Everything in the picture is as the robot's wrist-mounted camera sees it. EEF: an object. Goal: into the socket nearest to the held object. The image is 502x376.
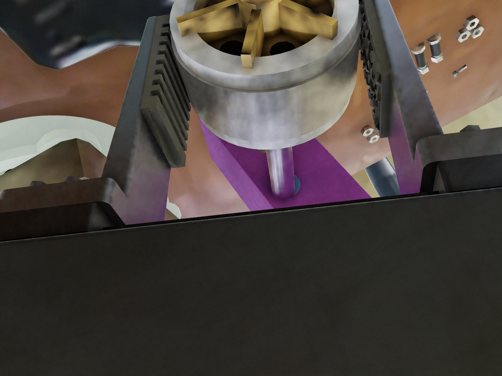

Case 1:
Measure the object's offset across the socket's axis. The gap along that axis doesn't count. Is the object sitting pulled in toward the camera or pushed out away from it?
Pulled in toward the camera, 2.8 mm.
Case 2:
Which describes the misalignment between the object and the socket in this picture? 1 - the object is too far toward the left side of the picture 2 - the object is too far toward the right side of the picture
1
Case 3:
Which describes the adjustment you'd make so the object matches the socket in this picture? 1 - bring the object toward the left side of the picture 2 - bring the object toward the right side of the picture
2
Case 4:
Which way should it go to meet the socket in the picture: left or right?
Right
